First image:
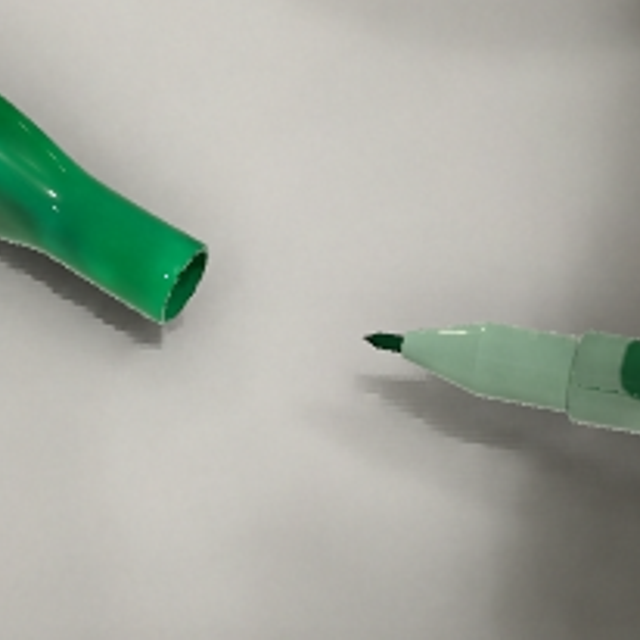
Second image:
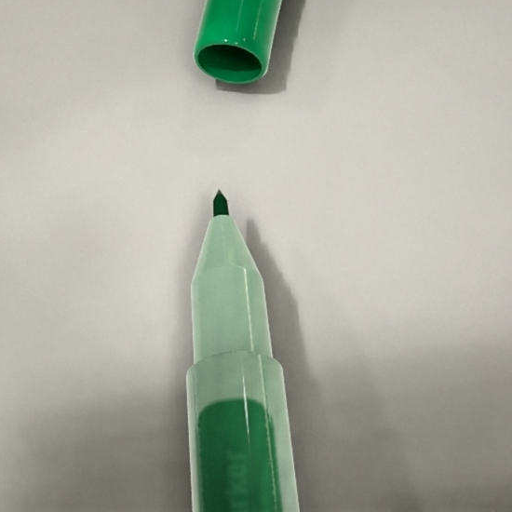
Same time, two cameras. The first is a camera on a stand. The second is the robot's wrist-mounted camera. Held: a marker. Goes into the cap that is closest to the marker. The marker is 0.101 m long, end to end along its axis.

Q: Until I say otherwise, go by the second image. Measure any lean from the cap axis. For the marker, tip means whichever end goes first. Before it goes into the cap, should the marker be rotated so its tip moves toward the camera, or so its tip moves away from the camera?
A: It should be rotated so its tip moves toward the camera.
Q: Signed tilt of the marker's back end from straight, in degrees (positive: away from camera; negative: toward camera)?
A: -15°
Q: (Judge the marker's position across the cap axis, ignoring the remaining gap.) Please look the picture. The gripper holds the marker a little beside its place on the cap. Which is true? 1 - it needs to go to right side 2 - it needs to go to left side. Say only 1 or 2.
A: 2
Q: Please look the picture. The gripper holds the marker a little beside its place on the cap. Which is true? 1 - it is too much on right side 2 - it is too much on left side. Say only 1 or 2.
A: 1
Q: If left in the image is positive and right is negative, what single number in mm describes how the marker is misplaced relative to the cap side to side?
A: -2.1 mm
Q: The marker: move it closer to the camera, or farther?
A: Farther
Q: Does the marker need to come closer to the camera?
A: No.
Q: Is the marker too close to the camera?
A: Yes.
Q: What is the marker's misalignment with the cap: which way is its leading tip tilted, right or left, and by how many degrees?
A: Left, 13 degrees
